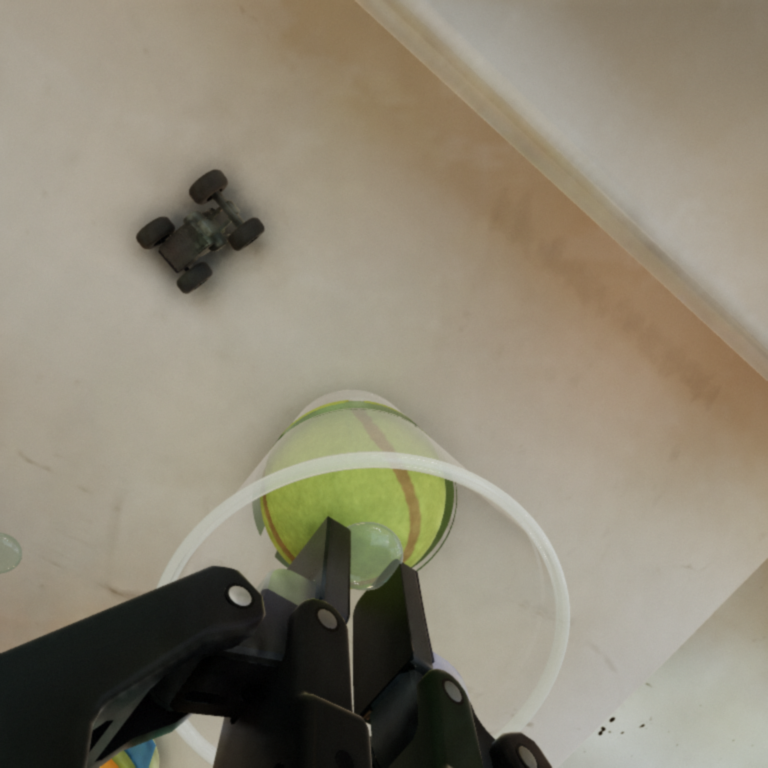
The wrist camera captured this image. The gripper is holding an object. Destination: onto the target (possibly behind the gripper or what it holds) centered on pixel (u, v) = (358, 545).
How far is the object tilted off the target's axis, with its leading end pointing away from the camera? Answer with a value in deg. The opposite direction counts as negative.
2
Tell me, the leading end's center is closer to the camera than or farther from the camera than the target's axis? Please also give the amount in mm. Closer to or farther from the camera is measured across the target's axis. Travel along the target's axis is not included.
Closer, 2.1 mm
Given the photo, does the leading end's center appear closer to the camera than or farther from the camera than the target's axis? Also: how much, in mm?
Closer, 2.1 mm
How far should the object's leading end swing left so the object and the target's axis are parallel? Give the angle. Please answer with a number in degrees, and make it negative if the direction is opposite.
2
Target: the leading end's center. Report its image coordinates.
(365, 550)
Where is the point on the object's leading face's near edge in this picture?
(362, 519)
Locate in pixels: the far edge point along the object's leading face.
(368, 580)
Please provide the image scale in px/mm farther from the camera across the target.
2.9
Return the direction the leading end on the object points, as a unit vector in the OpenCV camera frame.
[-0.06, -0.27, 0.96]
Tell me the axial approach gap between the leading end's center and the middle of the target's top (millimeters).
5.9 mm
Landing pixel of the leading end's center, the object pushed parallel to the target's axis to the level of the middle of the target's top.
(364, 538)
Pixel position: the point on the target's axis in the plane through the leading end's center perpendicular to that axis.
(359, 557)
